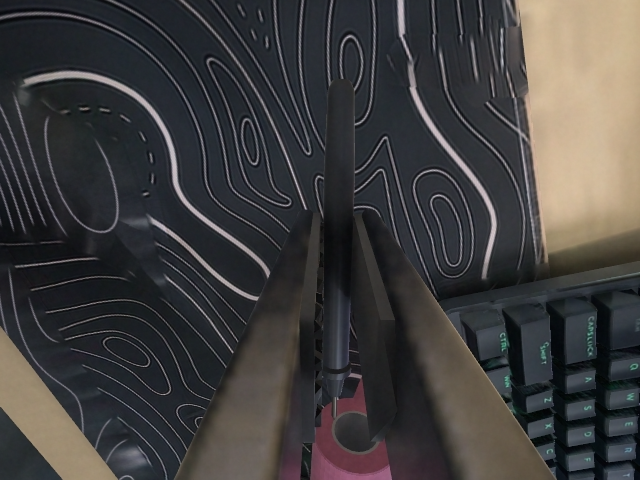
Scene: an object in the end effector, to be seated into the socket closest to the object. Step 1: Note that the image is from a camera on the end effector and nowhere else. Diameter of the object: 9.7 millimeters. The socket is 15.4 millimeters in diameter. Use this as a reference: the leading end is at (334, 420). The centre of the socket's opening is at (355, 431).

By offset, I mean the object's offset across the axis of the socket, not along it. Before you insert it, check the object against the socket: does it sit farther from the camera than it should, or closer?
Closer
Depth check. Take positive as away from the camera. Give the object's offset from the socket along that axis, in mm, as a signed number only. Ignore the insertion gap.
-9.0
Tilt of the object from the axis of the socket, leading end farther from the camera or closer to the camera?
Closer
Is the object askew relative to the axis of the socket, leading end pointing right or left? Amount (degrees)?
Right, 4 deg
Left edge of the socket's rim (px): (334, 427)
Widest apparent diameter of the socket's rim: 45 px
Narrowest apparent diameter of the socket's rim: 37 px
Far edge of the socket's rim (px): (357, 413)
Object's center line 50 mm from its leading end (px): (337, 270)
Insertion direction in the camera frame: [-0.05, 0.94, 0.33]
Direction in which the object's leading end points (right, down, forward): [-0.01, 0.98, 0.21]
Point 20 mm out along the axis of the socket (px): (361, 386)
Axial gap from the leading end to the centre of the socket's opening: 13.3 mm
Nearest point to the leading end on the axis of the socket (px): (359, 402)
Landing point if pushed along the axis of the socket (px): (331, 450)
